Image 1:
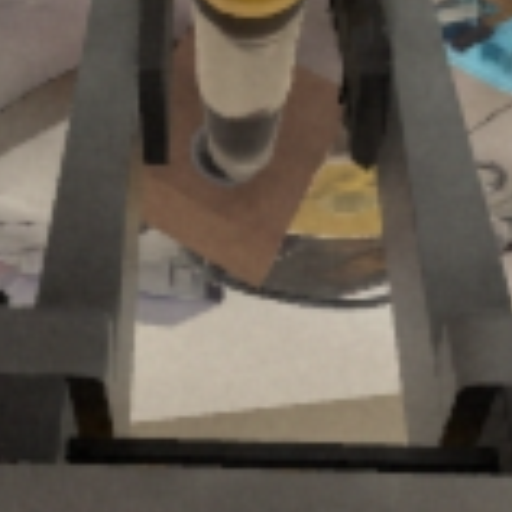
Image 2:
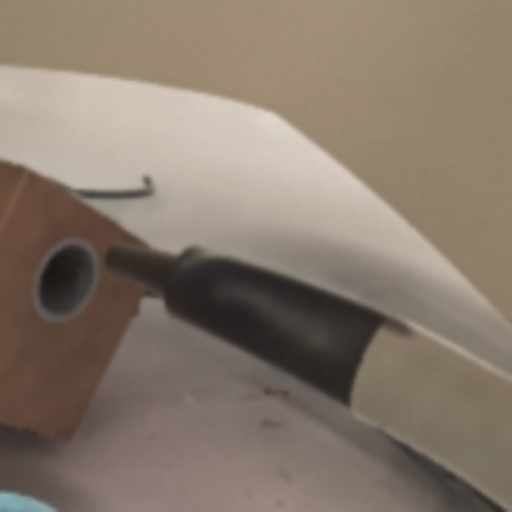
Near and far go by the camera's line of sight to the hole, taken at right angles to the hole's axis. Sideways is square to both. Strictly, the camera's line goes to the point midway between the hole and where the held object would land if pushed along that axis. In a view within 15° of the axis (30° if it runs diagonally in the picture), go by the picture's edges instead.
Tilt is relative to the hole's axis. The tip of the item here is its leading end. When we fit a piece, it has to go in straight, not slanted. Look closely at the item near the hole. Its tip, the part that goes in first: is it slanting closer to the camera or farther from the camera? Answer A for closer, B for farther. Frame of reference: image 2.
A

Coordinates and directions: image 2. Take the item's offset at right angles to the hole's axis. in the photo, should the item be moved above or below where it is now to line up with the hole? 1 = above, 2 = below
2

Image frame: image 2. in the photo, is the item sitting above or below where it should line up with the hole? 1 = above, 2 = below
1

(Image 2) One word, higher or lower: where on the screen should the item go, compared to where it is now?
lower

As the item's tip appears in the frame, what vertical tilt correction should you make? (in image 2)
Tip tilted up

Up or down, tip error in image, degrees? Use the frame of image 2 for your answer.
Down 3°

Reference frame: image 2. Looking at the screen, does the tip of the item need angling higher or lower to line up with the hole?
Higher

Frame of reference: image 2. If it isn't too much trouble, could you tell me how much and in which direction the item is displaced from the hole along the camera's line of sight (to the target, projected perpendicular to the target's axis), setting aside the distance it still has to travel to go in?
4.6 mm toward the camera
